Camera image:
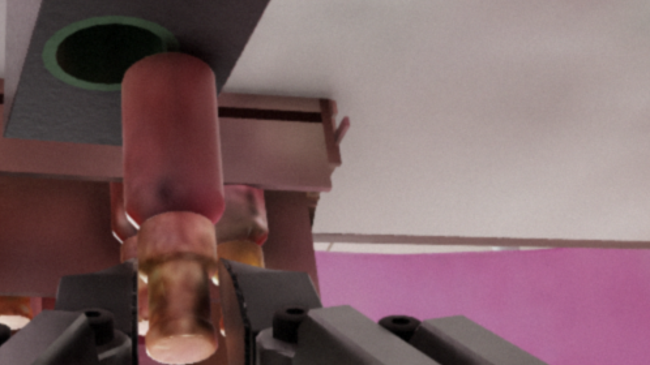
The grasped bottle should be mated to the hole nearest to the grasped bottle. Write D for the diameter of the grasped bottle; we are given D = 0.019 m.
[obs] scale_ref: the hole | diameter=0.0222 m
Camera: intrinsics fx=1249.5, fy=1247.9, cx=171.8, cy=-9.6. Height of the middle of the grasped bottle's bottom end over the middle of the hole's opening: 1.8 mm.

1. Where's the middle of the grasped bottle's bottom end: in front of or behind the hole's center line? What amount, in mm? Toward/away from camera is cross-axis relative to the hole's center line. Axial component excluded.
6.0 mm behind

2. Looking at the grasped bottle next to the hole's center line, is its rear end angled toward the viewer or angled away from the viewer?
Toward

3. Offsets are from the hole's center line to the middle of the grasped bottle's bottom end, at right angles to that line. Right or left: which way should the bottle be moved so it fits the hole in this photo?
left

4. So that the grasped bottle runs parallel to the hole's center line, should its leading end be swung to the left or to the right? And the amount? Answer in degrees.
0.4° left
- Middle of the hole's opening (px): [111, 54]
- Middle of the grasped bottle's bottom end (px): [168, 75]
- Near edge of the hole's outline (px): [109, 23]
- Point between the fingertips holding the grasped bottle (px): [178, 270]
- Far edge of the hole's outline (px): [113, 84]
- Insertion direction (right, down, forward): [-0.05, -0.81, 0.58]
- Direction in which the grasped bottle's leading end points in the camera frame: [-0.05, -0.78, 0.62]
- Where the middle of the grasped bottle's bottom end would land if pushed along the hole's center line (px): [167, 68]
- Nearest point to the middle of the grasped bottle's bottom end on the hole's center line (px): [111, 62]
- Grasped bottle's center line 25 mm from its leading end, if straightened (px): [175, 187]
